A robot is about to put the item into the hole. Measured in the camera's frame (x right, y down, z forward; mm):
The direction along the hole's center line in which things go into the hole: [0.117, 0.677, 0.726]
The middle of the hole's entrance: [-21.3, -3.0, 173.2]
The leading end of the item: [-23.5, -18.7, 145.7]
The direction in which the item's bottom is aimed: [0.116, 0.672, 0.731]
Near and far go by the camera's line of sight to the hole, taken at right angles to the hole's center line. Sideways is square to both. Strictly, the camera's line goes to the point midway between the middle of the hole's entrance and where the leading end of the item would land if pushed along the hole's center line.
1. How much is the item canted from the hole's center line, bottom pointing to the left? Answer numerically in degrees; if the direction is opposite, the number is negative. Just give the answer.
0

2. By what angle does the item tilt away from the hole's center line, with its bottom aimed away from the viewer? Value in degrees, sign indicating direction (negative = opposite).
0

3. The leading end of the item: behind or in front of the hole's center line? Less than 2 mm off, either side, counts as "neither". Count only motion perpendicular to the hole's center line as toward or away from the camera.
In front
